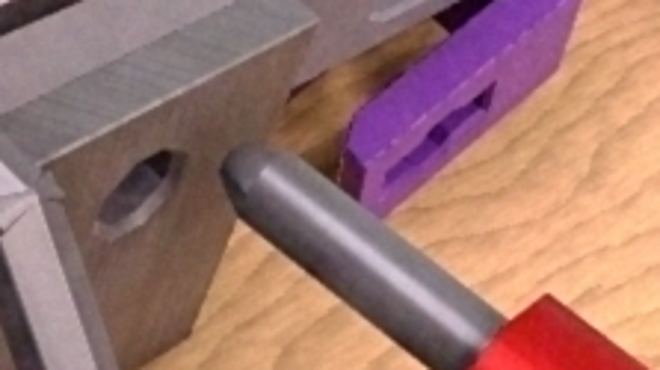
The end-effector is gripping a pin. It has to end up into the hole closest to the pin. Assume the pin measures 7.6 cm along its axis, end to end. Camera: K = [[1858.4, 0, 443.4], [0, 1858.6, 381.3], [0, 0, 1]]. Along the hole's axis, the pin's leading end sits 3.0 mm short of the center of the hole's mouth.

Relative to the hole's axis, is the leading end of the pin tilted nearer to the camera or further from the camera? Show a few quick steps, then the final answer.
If it were straight, the pin would be seen about 70° from end-on
It's seen about 64° from end-on
Its rear end leans 70 - 64 = 6° nearer to the camera, so its leading end points further from the camera
Answer: Further
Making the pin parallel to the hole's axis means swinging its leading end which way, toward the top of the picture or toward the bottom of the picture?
Up
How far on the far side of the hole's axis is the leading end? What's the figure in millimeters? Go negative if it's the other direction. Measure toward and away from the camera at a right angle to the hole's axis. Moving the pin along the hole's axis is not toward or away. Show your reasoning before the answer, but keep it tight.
Leading end at (233, 159), hole at (140, 192)
Gap along the axis ≈ 3.0 mm
Pushed straight in, it lands at (211, 139)
Its miss has a component of 13.6 px further from the camera
Scale that way ≈ 3.94 px/mm
Offset = 13.6 / 3.94 = 3.5 mm
Answer: 3.5
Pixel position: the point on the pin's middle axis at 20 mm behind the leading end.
(389, 282)
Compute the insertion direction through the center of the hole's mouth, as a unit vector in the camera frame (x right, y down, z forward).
[-0.71, -0.68, 0.19]
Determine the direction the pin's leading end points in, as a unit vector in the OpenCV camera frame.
[-0.75, -0.60, 0.28]
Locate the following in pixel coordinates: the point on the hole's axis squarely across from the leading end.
(162, 213)
